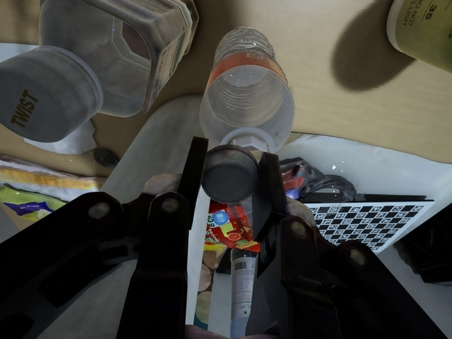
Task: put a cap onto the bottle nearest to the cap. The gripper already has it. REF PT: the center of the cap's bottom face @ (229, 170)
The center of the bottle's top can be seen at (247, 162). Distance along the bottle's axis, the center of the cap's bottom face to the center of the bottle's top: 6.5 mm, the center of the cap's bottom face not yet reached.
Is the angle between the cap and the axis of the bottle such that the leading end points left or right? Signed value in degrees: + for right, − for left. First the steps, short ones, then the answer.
Leading end at (229, 170)
10 mm back along its center line: (228, 182)
If it were straight, that would be at (228, 184)
The difference has a component of 0.3 px right
At about 2.12 px/mm, that's 0.3 / 2.12 = 0.1 mm
Its back end leans asin(0.1 / 10) = 1° that way, so its leading end points left
Final answer: -1
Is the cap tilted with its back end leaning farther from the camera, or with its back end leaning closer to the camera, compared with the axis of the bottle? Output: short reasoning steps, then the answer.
Leading end at (229, 170)
10 mm back along its center line: (228, 182)
If it were straight, that would be at (228, 184)
The difference has a component of 1.2 px closer to the camera
At about 1.49 px/mm, that's 1.2 / 1.49 = 0.8 mm
Its back end leans asin(0.8 / 10) = 5° that way, so its leading end points farther from the camera
Final answer: Closer
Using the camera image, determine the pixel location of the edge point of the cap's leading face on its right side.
(258, 169)
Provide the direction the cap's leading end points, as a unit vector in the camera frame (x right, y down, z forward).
[0.03, -0.60, 0.80]
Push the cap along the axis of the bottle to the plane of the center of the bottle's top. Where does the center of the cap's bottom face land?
(229, 161)
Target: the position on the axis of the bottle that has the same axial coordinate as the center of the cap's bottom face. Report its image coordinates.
(247, 170)
